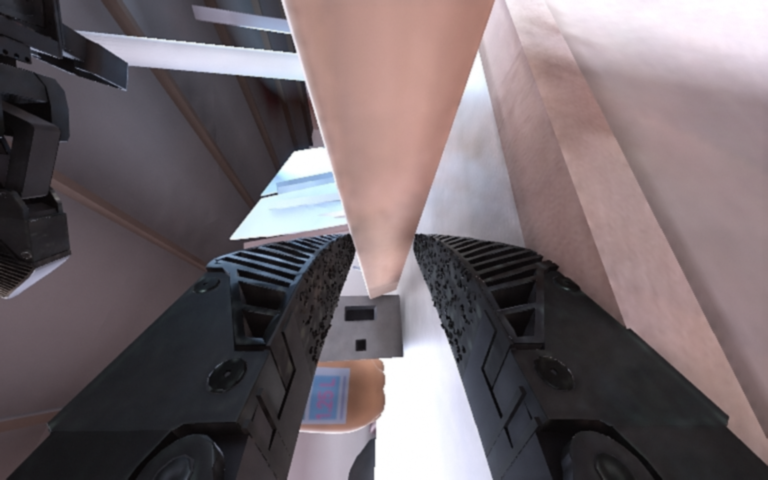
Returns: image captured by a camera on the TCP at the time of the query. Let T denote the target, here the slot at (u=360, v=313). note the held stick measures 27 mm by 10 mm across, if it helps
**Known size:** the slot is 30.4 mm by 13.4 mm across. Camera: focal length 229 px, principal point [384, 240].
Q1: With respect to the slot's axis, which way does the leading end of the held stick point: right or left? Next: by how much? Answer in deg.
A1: 5.7° right
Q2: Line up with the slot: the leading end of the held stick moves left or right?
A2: left
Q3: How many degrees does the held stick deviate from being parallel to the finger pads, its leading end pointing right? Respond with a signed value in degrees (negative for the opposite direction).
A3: -0.3
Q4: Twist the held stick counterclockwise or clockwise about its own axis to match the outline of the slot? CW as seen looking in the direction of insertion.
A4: clockwise
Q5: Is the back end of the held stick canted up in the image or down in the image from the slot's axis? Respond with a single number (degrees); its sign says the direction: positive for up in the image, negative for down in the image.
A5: -0.6
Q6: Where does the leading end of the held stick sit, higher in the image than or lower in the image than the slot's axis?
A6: higher
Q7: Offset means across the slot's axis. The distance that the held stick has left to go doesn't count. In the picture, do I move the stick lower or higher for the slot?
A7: Move it lower in the picture.
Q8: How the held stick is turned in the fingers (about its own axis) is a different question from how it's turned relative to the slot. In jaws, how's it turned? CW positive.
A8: -19.7°
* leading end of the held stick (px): [381, 289]
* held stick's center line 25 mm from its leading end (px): [381, 284]
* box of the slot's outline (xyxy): [344, 305, 376, 321]
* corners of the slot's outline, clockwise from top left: [344, 306], [376, 305], [376, 319], [344, 321]
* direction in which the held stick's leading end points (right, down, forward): [-0.01, 0.38, 0.92]
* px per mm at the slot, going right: 1.1
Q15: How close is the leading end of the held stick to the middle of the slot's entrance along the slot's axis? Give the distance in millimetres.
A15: Unclear when looking along the axis: roughly 1 to 25 mm. A side view would settle it.
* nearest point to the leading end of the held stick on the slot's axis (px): [360, 312]
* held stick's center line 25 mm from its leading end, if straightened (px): [384, 283]
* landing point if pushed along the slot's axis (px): [381, 290]
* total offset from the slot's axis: 29 mm
